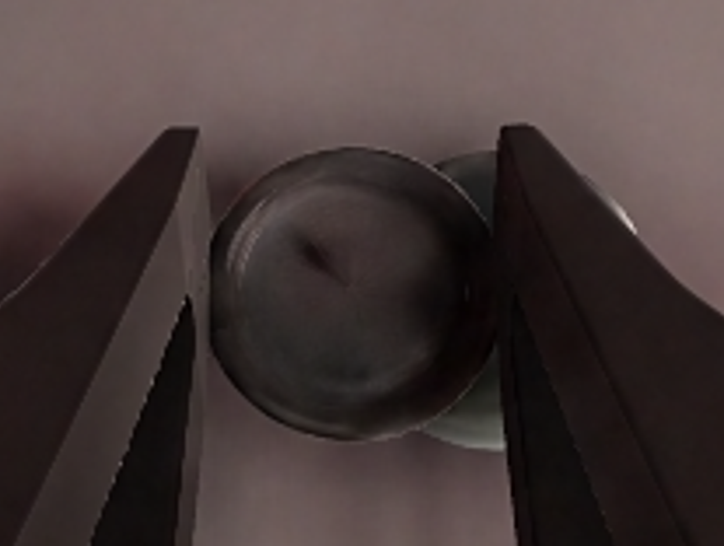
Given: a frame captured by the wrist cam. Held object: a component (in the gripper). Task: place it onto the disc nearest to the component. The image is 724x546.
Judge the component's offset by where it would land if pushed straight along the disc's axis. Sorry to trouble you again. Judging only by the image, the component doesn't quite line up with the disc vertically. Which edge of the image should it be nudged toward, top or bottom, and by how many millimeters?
Top, 1.0 mm

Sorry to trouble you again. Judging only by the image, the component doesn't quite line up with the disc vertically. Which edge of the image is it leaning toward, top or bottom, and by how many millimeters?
Bottom, 1.0 mm

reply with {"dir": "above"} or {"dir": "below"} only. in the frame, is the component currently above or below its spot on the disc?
{"dir": "below"}

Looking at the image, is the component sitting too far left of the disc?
Yes

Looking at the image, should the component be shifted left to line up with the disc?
No

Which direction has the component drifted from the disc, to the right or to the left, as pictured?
It has drifted to the left.
